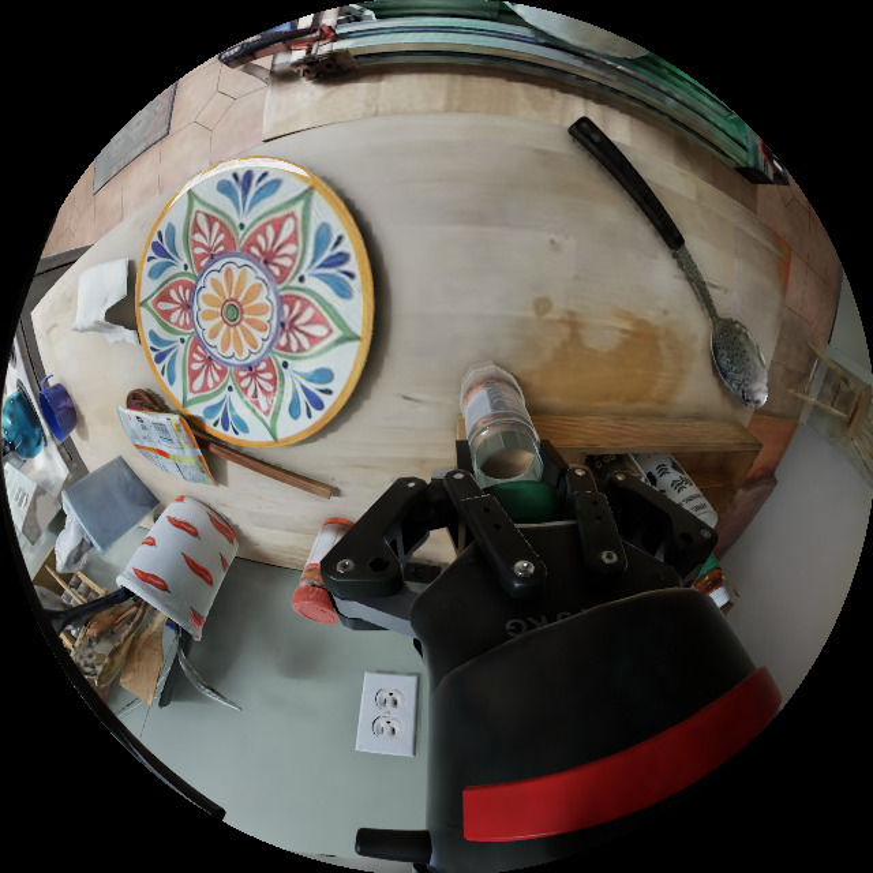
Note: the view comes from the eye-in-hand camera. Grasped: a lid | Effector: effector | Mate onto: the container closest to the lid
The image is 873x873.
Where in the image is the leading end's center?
(515, 496)
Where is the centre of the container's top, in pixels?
(510, 474)
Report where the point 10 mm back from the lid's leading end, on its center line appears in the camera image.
(516, 517)
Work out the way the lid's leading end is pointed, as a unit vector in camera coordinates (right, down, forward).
[0.03, -0.86, 0.52]
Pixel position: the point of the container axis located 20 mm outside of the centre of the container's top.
(516, 502)
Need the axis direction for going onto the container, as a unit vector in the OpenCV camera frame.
[0.03, -0.55, 0.84]
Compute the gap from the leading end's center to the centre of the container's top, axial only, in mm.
16 mm
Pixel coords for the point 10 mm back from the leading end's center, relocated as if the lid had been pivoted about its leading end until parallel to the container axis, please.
(518, 512)
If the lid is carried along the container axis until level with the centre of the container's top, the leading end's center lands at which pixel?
(509, 474)
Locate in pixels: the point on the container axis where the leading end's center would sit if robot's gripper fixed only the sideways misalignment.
(515, 496)
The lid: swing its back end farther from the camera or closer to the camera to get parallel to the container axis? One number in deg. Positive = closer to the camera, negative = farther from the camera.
25
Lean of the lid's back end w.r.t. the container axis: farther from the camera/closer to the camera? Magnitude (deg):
farther, 25°
